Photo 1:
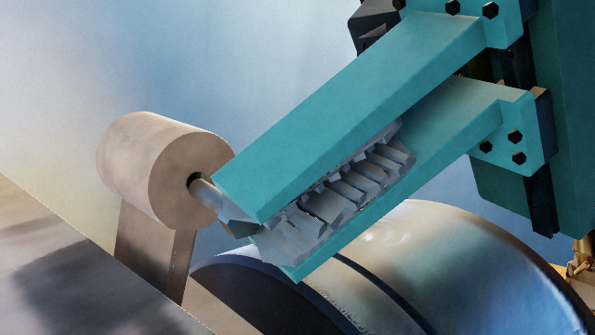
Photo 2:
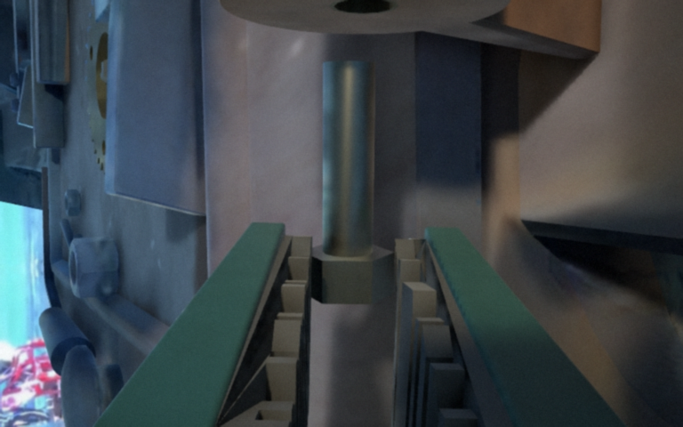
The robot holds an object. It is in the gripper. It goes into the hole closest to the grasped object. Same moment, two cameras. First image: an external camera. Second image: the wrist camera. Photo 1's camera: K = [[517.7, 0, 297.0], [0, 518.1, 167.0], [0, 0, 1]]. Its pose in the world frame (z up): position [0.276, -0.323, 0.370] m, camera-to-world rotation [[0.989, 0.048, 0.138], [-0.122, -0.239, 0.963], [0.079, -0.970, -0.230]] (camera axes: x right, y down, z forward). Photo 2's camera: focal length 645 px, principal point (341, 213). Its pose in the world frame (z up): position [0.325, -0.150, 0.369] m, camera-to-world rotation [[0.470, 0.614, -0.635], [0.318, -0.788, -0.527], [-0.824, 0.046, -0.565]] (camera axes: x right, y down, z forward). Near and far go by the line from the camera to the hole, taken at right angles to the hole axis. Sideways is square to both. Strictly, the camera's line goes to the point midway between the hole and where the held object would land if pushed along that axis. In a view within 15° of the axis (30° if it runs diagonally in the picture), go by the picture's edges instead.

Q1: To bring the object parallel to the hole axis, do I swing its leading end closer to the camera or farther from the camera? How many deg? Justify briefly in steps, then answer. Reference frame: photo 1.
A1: If it were straight, the object would be seen about 35° from end-on
It's seen about 33° from end-on
Its rear end leans 35 - 33 = 2° closer to the camera, so its leading end points farther from the camera
=> Closer, 2°

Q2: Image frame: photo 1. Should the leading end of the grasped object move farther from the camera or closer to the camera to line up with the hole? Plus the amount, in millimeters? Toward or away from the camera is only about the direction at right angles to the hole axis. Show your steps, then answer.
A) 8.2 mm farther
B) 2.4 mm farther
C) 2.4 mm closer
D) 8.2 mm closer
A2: Photo 1: leading end at (197, 188), hole at (196, 182)
Photo 2: leading end at (349, 62), hole at (364, 6)
Let g be the gap along the axis, d the offset away from photo 1's camera, and s the offset downward in photo 1
s ≈ 1.3 mm
In photo 1 it looks 1.2 mm out along the axis: 0.56 g + 0.83 d - 0.01 s = 1.2
In photo 2 it looks 6.1 mm out along the axis: 0.97 g - 0.09 d + 0.21 s = 6.1
Solving: g = 5.8 mm, d = -2.4 mm
=> B

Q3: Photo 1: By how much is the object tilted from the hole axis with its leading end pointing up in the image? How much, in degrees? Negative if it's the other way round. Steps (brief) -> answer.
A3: Leading end at (197, 188)
10 mm back along its center line: (214, 198)
If it were straight, that would be at (216, 197)
The difference has a component of 2.3 px down in the image
At about 3.62 px/mm, that's 2.3 / 3.62 = 0.6 mm
Its rear end leans asin(0.6 / 10) = 3° that way, so its leading end points up in the image
=> 3

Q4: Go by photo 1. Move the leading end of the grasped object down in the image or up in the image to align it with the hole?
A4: Up
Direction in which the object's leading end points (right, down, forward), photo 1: [-0.60, -0.27, 0.75]
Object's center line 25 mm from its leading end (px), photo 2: (347, 276)
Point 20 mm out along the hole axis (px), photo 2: (363, 188)
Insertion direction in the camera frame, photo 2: [0.00, -1.00, -0.08]
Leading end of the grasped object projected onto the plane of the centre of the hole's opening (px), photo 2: (349, 11)
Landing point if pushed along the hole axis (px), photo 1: (187, 183)

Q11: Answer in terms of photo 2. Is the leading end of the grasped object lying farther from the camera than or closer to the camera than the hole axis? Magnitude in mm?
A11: Farther, 2.2 mm
